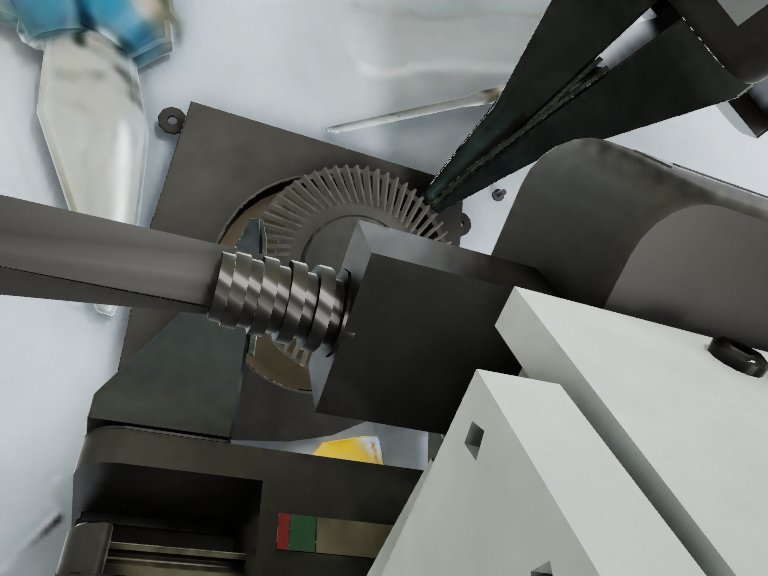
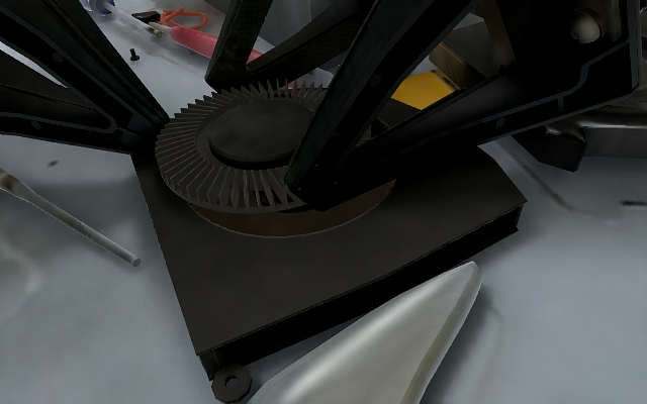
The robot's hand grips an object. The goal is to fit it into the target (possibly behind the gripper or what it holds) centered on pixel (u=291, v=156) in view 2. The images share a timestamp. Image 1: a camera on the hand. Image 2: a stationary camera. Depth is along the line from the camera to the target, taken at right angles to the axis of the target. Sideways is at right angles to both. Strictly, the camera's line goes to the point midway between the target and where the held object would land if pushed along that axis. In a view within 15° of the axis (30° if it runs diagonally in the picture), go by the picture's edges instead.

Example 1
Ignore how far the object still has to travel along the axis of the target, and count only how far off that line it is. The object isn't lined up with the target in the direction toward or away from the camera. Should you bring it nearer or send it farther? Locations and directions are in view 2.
Nearer
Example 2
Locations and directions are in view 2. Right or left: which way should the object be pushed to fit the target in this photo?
It should be pushed to the right.
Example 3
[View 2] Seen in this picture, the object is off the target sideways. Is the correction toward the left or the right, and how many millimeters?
Toward the right, 6.3 mm
